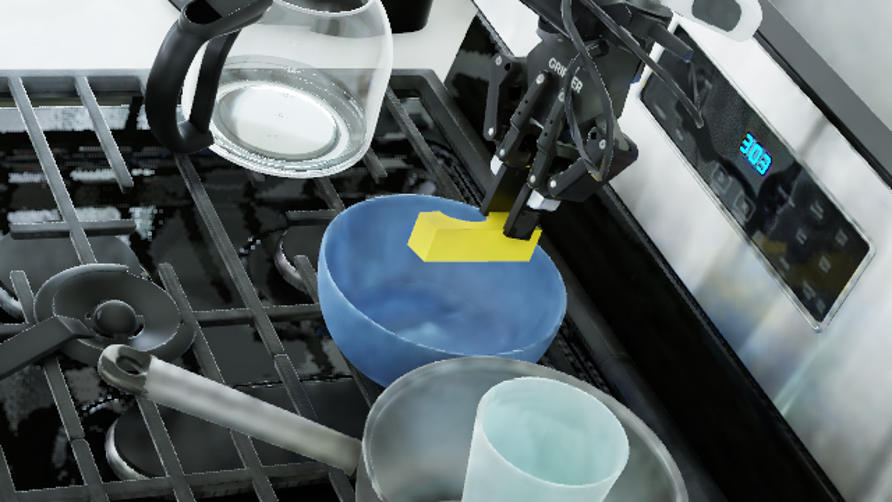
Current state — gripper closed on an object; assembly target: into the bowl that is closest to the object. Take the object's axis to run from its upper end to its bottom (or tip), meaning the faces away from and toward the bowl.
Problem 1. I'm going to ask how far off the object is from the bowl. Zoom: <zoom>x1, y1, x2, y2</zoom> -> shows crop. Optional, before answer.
<zoom>210, 2, 710, 502</zoom>
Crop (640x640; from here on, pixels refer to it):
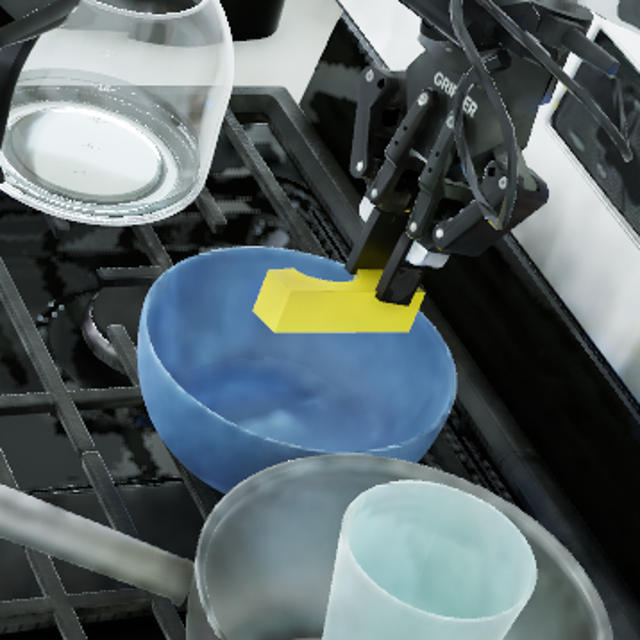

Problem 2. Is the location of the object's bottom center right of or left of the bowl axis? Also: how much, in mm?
right, 10.4 mm

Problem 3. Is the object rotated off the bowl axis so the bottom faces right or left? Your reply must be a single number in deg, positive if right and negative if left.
-3

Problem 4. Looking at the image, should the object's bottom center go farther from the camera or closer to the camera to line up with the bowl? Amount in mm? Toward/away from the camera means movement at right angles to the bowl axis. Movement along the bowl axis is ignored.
closer, 8.7 mm

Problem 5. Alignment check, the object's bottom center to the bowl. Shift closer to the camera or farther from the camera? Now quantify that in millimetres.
closer, 8.7 mm

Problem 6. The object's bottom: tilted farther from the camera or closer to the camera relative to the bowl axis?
closer

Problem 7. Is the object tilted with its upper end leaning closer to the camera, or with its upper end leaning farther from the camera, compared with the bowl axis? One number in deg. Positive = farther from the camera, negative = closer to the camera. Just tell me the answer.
11

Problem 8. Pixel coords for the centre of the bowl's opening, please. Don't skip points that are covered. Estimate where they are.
(301, 345)

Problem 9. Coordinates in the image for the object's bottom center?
(330, 320)

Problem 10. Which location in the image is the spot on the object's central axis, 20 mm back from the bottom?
(343, 287)

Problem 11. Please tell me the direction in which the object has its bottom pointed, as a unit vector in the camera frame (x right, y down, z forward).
[-0.33, 0.85, 0.41]

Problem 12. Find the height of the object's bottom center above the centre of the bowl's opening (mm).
14.5 mm

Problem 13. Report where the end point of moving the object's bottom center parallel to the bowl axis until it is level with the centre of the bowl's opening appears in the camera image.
(323, 342)

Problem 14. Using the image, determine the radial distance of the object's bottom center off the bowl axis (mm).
13.5 mm
